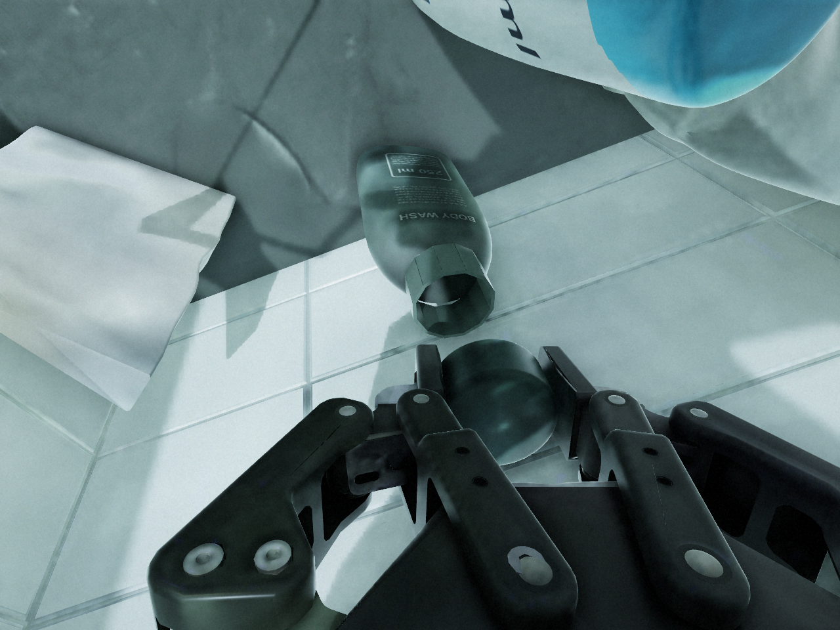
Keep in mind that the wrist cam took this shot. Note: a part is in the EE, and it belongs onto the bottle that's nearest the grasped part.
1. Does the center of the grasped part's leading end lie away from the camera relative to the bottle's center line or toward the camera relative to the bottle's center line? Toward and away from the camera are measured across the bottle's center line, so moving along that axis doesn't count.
away

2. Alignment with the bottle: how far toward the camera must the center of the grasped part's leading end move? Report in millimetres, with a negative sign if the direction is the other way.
+10.9

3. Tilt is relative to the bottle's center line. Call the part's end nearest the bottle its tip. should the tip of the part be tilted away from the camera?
no

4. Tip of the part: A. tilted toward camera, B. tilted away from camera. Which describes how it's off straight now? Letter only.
B

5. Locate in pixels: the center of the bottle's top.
[454, 306]

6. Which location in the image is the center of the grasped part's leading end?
[487, 381]

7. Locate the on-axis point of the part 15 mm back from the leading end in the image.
[495, 407]

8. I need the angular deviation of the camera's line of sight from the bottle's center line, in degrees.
41

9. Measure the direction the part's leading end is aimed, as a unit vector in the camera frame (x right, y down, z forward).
[-0.04, -0.41, 0.91]

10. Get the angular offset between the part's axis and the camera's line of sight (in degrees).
34

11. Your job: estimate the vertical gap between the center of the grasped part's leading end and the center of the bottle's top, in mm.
31.7

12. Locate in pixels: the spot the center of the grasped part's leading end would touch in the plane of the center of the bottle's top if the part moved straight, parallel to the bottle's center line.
[464, 324]
